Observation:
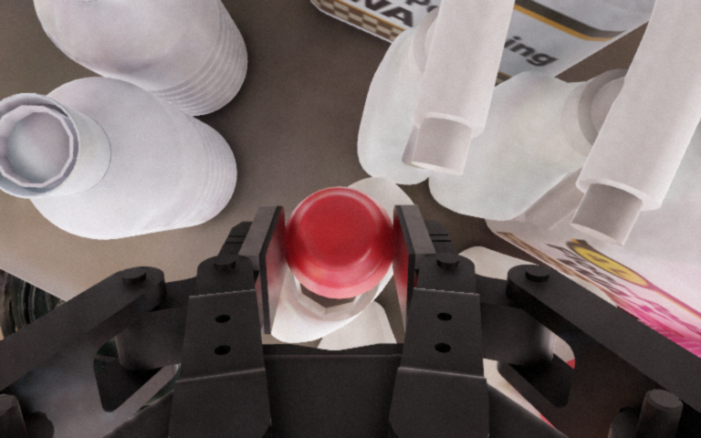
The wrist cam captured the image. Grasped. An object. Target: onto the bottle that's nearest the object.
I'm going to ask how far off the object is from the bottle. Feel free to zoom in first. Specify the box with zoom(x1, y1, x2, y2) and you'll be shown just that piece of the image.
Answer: zoom(190, 120, 480, 410)
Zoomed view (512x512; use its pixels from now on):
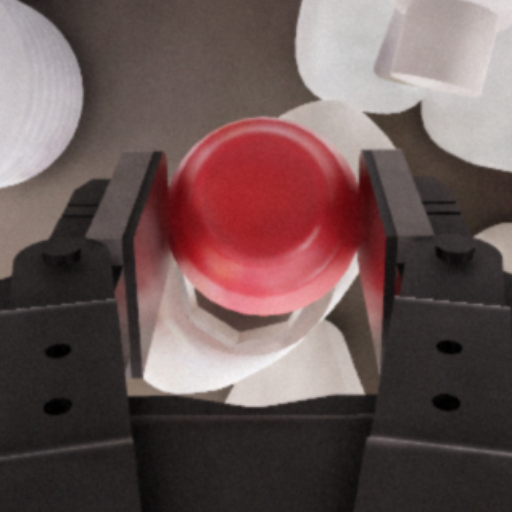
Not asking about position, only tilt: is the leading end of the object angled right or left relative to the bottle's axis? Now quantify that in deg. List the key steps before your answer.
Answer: Leading end at (264,215)
20 mm back along its center line: (261,203)
If it were straight, that would be at (263,225)
The difference has a component of 1.7 px left
At about 6.4 px/mm, that's 1.7 / 6.4 = 0.3 mm
Its back end leans asin(0.3 / 20) = 1° that way, so its leading end points right
Final answer: 1° right
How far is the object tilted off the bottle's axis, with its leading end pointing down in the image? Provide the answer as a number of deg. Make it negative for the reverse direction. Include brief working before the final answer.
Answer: Leading end at (264,215)
20 mm back along its center line: (261,203)
If it were straight, that would be at (263,225)
The difference has a component of 21.8 px up in the image
At about 6.41 px/mm, that's 21.8 / 6.41 = 3.4 mm
Its back end leans asin(3.4 / 20) = 10° that way, so its leading end points down in the image
Final answer: 10
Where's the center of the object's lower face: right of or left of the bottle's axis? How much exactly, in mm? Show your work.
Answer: Leading end at (264,215), bottle at (248,275)
Gap along the axis ≈ 10.8 mm
Pushed straight on, it lands at (264,210)
Its miss has a component of 16.0 px right
Scale that way ≈ 5.29 px/mm
Offset = 16.0 / 5.29 = 3.0 mm
Final answer: 3.0 mm right
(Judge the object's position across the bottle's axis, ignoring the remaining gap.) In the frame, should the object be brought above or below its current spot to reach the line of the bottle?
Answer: Below
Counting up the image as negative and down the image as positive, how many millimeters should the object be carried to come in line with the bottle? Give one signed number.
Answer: +12.2 mm
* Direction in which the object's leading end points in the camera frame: [0.00, 0.14, 0.99]
